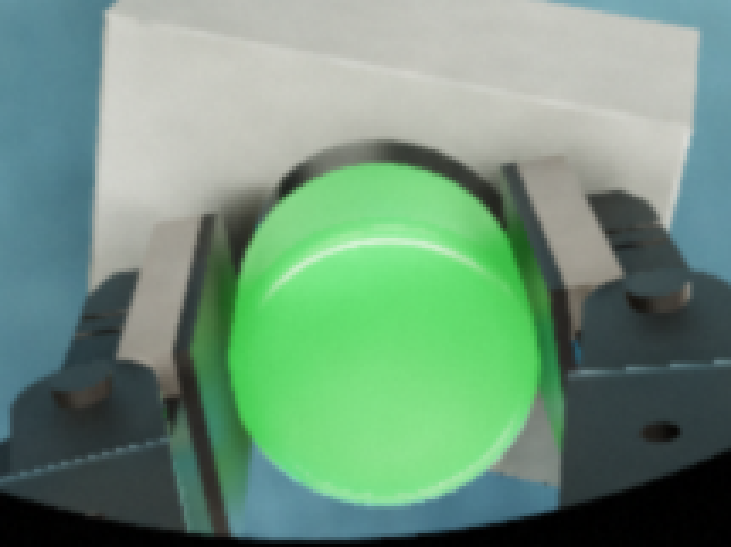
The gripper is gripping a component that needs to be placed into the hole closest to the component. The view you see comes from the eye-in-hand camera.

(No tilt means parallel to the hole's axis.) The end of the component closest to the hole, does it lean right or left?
It leans left.

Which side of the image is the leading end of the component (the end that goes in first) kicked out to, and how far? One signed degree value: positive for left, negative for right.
10°

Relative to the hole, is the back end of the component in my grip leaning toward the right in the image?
Yes

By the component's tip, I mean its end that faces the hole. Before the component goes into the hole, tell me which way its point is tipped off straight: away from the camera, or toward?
Away
